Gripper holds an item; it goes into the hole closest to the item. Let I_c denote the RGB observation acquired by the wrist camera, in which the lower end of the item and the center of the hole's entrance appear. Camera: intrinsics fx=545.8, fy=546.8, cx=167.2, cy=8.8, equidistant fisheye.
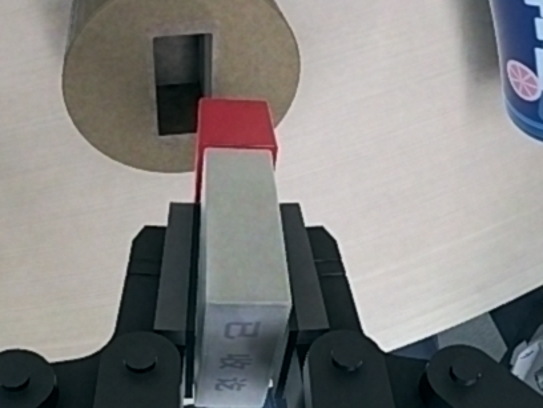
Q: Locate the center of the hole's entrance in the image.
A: (183, 87)

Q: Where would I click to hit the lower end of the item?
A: (228, 162)

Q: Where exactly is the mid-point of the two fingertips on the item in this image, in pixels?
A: (232, 255)

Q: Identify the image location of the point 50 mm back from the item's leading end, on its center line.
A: (235, 302)

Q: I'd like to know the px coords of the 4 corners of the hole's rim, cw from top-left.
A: (152, 37), (212, 32), (211, 131), (158, 136)

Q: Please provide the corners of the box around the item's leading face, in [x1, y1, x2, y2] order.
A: [191, 97, 268, 218]

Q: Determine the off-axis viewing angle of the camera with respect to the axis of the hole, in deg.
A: 36°

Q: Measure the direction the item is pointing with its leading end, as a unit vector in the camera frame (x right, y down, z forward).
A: [0.06, -0.30, 0.95]

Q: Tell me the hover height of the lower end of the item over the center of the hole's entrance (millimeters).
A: 35.5 mm

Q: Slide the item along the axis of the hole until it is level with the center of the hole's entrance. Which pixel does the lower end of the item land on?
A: (208, 85)

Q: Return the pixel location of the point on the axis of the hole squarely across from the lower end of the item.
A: (199, 165)

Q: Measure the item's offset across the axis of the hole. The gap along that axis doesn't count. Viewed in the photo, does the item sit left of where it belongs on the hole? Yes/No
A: No

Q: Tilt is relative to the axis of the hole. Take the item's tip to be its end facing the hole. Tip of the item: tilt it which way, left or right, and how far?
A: 6° to the left

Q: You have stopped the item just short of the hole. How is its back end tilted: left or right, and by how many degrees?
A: Left, 6°

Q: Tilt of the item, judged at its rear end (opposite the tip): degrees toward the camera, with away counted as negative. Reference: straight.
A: 12°

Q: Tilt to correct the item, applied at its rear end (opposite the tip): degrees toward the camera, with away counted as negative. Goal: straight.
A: -12°

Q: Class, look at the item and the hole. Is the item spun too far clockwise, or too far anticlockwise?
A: clockwise

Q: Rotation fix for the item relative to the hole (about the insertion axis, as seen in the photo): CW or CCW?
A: CCW

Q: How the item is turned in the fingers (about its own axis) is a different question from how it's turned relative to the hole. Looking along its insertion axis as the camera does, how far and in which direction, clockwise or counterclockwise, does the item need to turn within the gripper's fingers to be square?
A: It needs to turn 2° counterclockwise in the fingers.

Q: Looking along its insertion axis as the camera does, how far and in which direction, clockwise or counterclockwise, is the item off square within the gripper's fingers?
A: It's 2° clockwise off square in the fingers.

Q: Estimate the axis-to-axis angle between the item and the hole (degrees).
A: 13°
